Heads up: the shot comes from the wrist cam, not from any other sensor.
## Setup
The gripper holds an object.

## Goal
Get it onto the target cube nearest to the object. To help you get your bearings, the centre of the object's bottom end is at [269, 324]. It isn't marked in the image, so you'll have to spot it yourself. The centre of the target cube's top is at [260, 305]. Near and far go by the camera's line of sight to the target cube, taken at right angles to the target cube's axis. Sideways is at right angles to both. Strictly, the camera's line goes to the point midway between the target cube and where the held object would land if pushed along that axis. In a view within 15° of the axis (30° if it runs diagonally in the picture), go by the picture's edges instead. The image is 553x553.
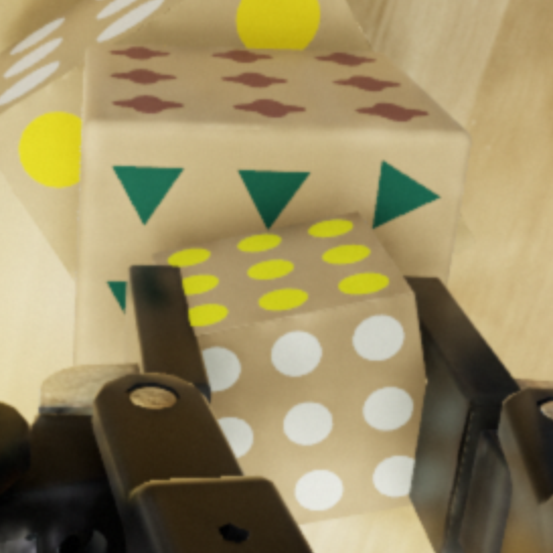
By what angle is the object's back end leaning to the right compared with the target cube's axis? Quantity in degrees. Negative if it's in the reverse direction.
+1
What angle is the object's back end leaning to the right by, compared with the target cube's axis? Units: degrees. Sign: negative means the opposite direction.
+1
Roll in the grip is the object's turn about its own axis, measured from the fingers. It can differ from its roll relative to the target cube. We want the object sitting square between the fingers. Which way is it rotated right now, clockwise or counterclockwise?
Right now it's rotated counterclockwise, by 14°.
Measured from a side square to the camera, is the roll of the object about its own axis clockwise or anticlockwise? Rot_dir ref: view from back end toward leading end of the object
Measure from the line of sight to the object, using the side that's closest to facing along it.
Clockwise
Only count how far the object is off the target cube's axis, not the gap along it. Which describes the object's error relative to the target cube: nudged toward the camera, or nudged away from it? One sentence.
It's nudged away from the camera.
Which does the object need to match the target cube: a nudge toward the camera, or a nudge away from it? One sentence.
It needs a nudge toward the camera.
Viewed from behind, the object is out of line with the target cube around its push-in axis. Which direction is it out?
Counterclockwise
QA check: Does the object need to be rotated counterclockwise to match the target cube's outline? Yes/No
No
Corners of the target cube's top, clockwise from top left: [84, 121], [476, 133], [418, 470], [71, 454]
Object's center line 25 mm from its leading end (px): [300, 406]
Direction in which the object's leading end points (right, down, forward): [0.04, -0.38, 0.92]
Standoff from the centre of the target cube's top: 1.9 mm
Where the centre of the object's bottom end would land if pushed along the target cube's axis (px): [267, 318]
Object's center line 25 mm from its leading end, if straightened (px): [296, 406]
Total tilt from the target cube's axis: 1 degree
